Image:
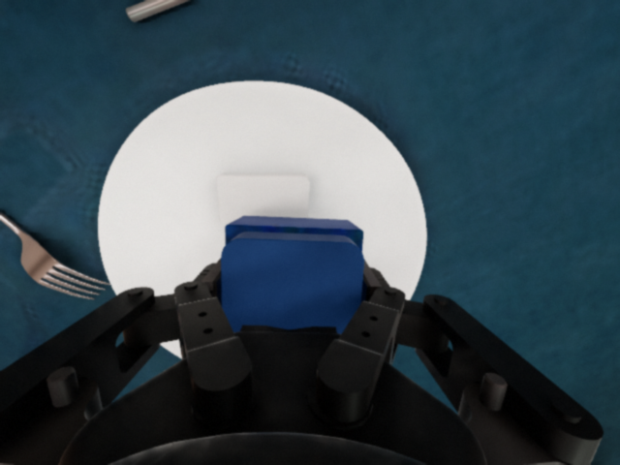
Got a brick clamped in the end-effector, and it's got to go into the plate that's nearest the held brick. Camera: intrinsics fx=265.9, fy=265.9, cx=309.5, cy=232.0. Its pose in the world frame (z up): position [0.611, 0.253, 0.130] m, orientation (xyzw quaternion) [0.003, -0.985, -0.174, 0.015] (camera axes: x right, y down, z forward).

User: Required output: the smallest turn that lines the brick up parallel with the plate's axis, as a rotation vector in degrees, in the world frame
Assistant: [-10, 0, 0]

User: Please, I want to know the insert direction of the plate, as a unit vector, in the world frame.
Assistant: [0.00, 0.00, -1.00]

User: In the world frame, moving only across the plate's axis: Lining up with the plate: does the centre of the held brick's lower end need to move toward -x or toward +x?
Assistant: +x

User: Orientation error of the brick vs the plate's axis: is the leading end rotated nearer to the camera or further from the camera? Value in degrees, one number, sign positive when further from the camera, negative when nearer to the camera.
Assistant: 10

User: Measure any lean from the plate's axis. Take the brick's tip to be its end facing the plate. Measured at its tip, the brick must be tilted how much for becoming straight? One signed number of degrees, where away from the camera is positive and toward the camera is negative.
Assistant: -10°

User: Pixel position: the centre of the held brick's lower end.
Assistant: [294, 269]

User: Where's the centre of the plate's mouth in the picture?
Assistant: [266, 261]

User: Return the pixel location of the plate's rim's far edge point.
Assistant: [249, 377]

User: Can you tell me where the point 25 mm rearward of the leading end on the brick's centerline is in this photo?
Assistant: [293, 283]

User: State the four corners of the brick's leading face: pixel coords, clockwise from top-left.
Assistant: [242, 215], [349, 219], [342, 318], [242, 316]

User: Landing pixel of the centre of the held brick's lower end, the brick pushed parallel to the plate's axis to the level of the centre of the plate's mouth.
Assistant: [294, 264]
